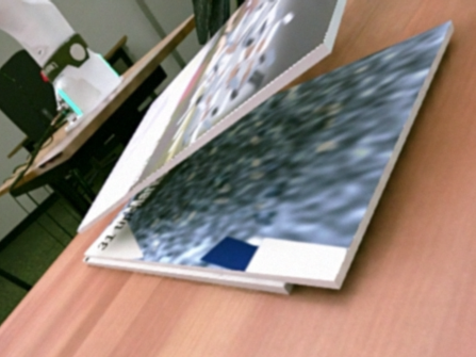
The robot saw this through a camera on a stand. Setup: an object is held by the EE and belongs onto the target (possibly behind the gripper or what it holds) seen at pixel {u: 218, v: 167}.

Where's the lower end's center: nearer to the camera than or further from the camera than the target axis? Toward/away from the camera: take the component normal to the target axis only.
further
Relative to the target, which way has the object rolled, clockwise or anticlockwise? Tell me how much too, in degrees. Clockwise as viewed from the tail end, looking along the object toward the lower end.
anticlockwise, 9.8°
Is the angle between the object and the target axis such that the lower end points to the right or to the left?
right
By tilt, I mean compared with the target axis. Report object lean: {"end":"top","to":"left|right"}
{"end":"top","to":"left"}
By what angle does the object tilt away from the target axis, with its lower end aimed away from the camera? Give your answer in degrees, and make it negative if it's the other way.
-0.1
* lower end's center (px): [193, 96]
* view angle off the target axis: 68.6°
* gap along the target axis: 57.3 mm
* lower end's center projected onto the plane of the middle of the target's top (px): [231, 151]
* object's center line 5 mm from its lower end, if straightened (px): [189, 90]
